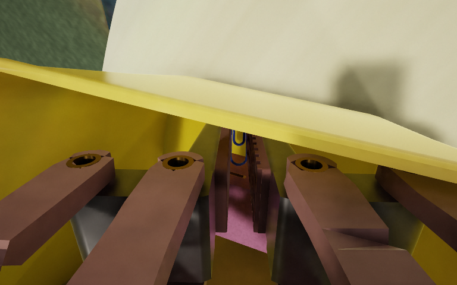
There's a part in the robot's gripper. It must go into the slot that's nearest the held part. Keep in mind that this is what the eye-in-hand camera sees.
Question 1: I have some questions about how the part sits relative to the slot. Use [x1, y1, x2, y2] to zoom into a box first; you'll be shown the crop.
[190, 110, 290, 210]
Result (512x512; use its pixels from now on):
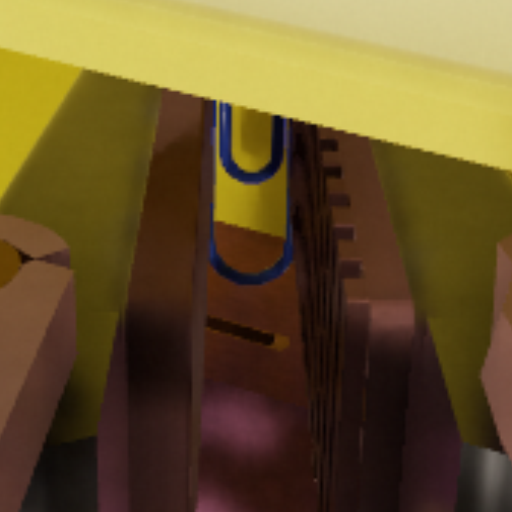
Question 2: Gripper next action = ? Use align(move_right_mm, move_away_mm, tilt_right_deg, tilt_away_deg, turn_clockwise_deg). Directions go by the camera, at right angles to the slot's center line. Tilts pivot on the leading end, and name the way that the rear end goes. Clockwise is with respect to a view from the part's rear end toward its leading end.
align(-1.8, 0.2, 10, -11, 11)
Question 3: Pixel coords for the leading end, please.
(249, 285)
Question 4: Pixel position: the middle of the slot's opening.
(221, 325)
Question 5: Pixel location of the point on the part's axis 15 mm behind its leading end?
(252, 124)
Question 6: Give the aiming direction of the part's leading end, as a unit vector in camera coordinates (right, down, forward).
[-0.01, 0.99, 0.10]
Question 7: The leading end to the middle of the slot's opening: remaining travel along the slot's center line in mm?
4.6 mm
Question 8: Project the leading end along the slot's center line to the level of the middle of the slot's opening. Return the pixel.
(240, 330)
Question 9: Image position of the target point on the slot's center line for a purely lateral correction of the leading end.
(230, 280)
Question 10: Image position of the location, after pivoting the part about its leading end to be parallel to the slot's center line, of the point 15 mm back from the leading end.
(280, 132)
